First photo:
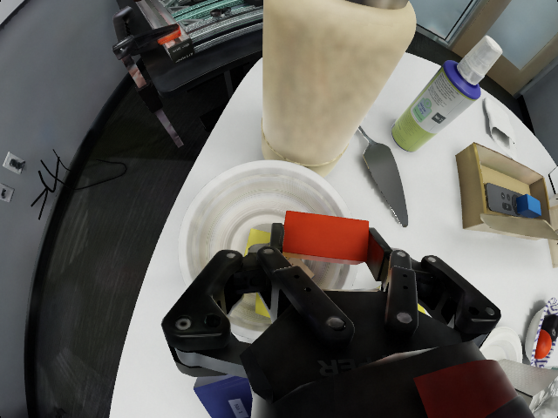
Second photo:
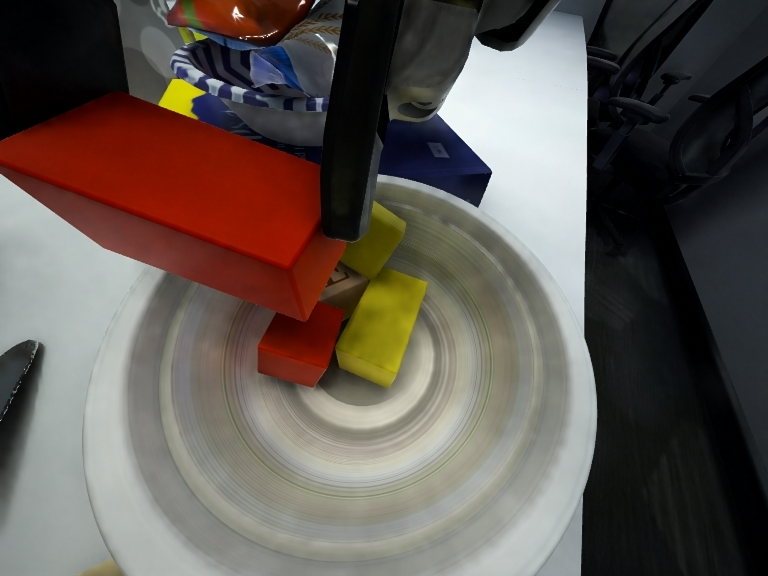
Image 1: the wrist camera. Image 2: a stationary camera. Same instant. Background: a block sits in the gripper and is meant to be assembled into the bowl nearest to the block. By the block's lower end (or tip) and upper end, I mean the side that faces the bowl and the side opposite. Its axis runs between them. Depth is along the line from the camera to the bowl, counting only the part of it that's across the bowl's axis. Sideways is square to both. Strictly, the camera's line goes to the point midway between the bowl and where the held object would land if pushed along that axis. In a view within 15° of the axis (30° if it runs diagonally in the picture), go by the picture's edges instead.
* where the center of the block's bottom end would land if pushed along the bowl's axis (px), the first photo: (317, 244)
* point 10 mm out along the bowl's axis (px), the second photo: (367, 274)
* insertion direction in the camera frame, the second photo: [-0.10, 0.56, 0.82]
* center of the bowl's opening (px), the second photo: (366, 291)
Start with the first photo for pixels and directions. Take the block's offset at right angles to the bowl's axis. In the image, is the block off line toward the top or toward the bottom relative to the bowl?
Toward the top
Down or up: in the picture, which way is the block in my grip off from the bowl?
up
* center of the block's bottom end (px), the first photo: (321, 242)
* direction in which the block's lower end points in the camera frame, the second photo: [-0.17, 0.47, 0.87]
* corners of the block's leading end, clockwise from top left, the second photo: (103, 249), (181, 185), (346, 246), (306, 323)
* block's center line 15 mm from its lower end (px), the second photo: (214, 210)
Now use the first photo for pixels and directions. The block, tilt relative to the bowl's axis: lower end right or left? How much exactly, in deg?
5.4° right
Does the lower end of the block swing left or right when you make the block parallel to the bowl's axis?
left
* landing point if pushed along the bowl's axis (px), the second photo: (255, 276)
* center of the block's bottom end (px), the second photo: (237, 247)
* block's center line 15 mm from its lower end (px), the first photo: (324, 238)
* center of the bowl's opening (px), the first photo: (269, 247)
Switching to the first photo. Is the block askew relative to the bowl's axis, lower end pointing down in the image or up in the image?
down
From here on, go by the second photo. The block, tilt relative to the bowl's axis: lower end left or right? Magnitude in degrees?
1.9° left
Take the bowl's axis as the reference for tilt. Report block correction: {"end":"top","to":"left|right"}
{"end":"top","to":"left"}
